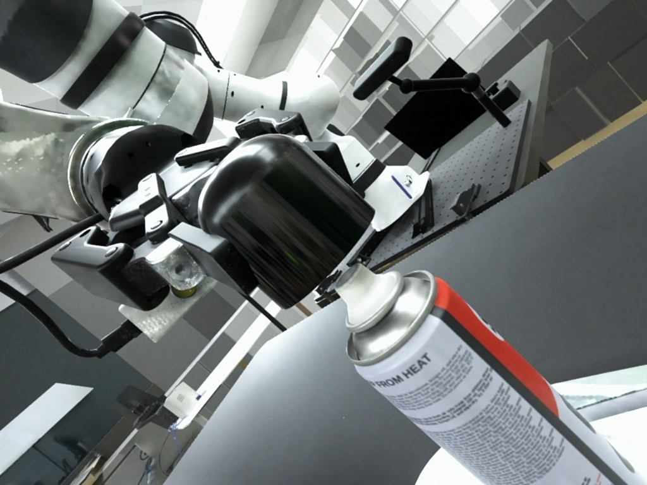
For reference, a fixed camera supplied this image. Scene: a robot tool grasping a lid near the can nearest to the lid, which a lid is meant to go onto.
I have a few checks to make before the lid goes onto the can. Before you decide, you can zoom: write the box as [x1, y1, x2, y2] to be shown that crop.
[180, 160, 410, 390]
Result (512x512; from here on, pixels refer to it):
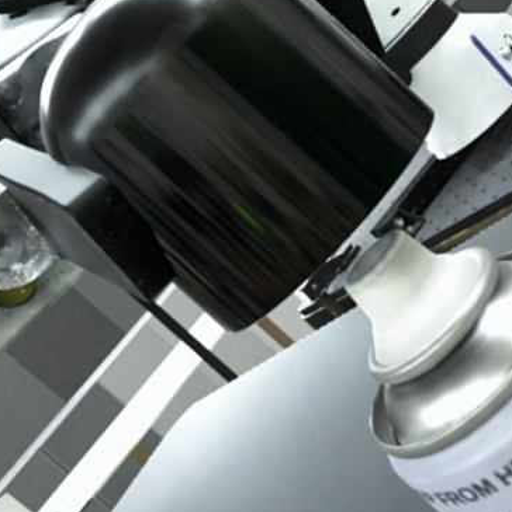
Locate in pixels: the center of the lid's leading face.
(328, 218)
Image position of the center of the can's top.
(370, 257)
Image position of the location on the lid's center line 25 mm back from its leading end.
(225, 123)
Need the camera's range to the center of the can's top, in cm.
13.9 cm
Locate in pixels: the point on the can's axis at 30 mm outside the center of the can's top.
(253, 147)
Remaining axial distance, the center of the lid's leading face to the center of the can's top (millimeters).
12 mm
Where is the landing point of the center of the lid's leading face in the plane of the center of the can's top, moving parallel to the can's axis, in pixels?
(374, 261)
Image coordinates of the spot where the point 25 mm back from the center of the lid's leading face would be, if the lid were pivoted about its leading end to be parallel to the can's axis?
(225, 122)
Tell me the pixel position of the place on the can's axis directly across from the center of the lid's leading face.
(326, 215)
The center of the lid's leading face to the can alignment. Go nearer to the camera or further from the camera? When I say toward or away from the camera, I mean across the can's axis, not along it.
further
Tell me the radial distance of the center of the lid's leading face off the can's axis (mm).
5
